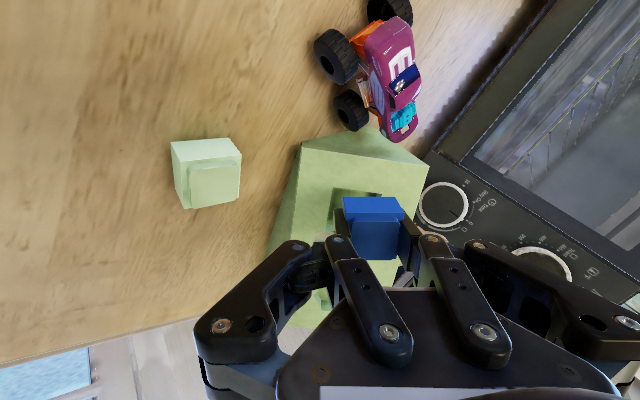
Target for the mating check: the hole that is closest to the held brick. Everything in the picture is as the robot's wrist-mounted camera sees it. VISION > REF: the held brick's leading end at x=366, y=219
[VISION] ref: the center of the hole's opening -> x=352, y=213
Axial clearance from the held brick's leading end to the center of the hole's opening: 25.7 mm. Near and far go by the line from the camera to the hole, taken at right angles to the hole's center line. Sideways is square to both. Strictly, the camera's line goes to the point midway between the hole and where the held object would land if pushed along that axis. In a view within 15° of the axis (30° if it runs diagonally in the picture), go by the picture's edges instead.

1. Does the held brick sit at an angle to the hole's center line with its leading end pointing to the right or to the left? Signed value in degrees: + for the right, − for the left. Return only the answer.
1.8

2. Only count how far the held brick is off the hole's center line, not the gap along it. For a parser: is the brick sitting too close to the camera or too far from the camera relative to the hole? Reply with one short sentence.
It is too close to the camera.

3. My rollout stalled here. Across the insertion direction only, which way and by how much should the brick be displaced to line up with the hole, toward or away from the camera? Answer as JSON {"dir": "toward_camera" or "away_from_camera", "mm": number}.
{"dir": "away_from_camera", "mm": 5.3}

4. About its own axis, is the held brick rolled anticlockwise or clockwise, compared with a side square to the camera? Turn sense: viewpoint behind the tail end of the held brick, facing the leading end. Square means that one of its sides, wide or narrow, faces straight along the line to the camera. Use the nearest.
clockwise

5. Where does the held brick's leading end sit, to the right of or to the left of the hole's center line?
right

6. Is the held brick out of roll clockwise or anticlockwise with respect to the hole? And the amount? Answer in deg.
8.2° anticlockwise

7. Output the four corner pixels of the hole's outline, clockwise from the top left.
x=332, y=187, x=382, y=193, x=371, y=237, x=324, y=231

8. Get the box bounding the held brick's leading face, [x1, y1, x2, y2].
[340, 196, 395, 240]

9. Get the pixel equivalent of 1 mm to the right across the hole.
1.4

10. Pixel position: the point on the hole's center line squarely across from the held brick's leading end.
x=357, y=230

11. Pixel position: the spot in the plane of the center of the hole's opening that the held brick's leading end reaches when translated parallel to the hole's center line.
x=360, y=203
